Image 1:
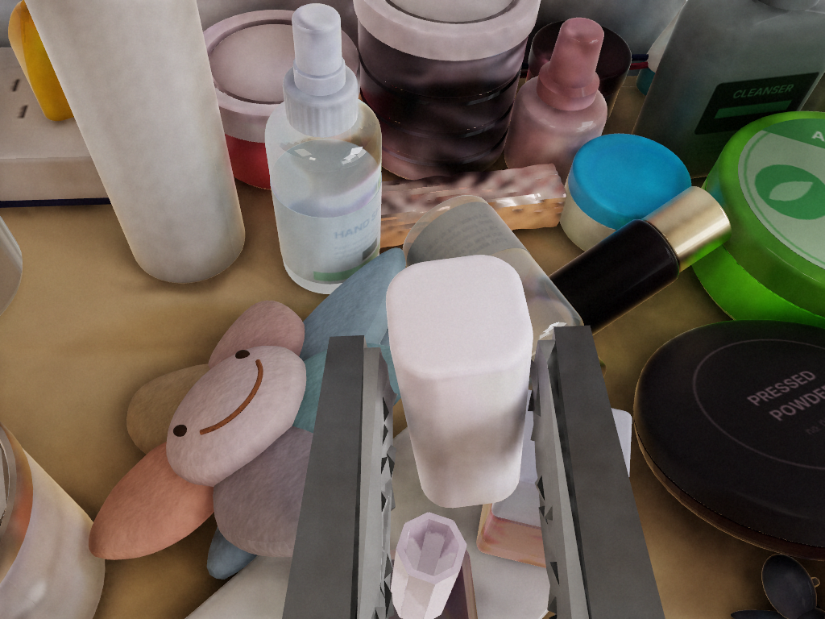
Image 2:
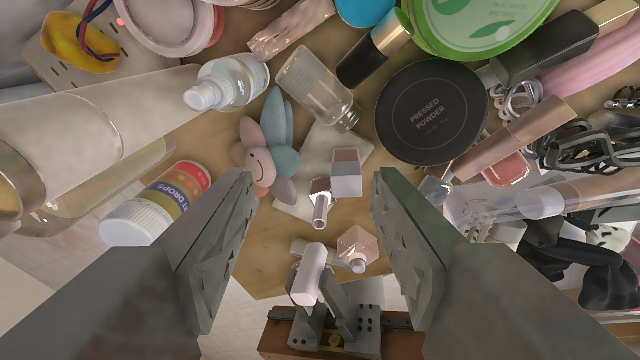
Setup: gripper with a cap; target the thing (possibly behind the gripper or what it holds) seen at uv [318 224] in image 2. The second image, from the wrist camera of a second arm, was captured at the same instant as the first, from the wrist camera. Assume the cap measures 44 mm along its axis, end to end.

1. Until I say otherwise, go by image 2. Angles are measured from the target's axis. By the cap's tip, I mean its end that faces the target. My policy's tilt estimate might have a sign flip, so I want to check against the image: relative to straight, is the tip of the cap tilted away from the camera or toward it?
The tip is tilted toward the camera.
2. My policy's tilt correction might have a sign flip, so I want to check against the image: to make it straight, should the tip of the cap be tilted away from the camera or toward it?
The tip should be tilted away from the camera.
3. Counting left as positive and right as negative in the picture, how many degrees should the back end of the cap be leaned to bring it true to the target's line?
-7°
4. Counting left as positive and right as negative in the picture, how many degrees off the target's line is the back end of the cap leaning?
7°
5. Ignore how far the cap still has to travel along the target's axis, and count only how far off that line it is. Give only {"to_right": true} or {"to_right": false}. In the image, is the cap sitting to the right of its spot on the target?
{"to_right": true}
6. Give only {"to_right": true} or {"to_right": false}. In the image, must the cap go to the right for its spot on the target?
{"to_right": false}
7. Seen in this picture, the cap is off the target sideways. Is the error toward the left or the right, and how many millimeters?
Toward the right, 1 mm
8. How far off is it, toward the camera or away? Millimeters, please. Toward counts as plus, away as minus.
+5 mm
